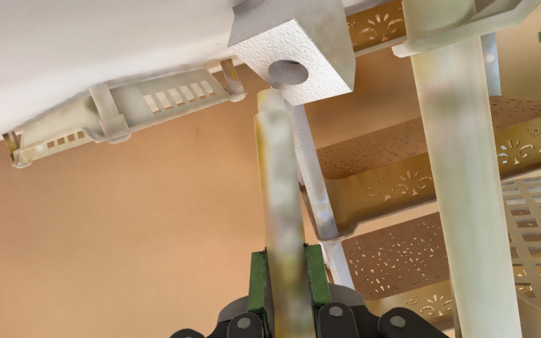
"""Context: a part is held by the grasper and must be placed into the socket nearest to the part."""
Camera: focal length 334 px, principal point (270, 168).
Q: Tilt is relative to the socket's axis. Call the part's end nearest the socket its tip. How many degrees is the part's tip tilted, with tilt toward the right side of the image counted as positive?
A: -15°

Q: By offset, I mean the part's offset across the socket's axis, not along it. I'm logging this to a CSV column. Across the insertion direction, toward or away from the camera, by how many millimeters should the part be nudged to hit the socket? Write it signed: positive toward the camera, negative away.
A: 13.9

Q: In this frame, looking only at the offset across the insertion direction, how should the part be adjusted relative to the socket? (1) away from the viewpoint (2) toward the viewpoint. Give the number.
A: 2

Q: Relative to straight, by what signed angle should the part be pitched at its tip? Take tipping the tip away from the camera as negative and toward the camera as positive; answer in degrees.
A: -9°

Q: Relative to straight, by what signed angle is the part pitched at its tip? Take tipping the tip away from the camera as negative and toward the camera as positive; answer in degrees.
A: +9°

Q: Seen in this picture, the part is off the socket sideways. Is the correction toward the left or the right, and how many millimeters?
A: Toward the right, 7.2 mm
